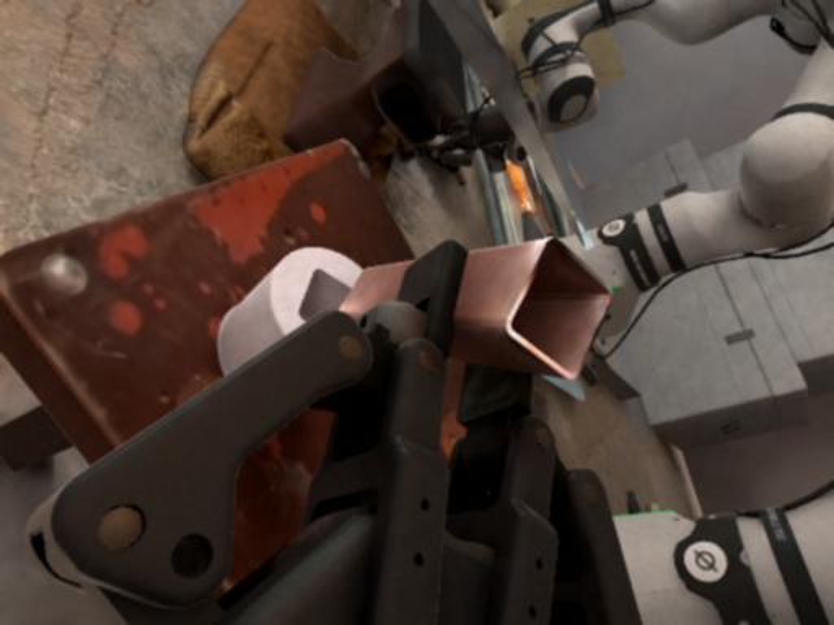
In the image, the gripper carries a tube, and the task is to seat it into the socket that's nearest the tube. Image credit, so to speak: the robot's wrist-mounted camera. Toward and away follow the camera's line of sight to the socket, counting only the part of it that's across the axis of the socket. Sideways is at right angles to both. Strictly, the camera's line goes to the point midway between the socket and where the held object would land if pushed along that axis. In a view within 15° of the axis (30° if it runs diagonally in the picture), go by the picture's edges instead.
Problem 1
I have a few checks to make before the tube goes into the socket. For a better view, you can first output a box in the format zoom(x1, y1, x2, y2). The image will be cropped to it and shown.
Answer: zoom(190, 50, 550, 410)
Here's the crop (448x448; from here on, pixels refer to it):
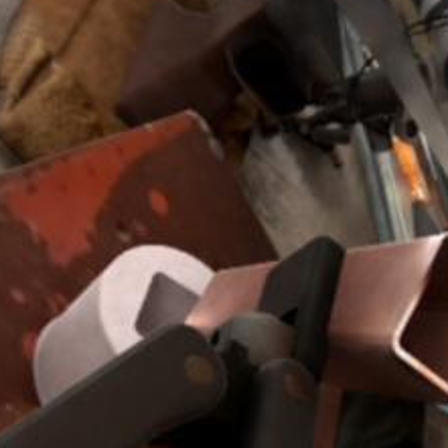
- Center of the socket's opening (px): (177, 318)
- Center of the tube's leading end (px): (228, 320)
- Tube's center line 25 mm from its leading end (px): (262, 320)
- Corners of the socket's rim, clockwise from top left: (156, 268), (218, 307), (199, 369), (131, 330)
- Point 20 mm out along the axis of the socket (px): (211, 291)
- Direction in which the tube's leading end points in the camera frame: [-0.46, -0.01, 0.89]
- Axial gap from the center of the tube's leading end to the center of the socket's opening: 9.0 mm
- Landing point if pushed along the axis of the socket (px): (213, 331)
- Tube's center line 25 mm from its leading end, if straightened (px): (276, 286)

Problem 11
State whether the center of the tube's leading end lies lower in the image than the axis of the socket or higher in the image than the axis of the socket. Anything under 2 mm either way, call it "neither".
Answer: Lower

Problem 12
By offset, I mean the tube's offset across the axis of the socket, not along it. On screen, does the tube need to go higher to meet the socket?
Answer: Yes

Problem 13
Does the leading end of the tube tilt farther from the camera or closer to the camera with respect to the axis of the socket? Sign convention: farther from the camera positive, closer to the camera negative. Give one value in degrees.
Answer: 25.2

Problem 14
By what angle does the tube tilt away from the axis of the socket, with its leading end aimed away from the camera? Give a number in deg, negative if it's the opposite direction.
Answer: 25.2

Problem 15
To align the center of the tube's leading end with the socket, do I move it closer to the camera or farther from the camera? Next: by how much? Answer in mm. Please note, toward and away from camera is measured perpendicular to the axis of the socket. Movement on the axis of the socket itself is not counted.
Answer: 8.8 mm closer

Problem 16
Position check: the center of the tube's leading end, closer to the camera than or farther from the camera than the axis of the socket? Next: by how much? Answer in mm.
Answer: 8.8 mm farther

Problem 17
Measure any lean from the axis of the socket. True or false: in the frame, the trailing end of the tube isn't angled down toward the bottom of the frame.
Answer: False

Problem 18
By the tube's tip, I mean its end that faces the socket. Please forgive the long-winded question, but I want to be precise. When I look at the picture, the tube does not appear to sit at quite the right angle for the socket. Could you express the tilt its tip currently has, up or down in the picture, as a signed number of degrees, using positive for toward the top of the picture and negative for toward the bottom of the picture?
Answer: +12.3°
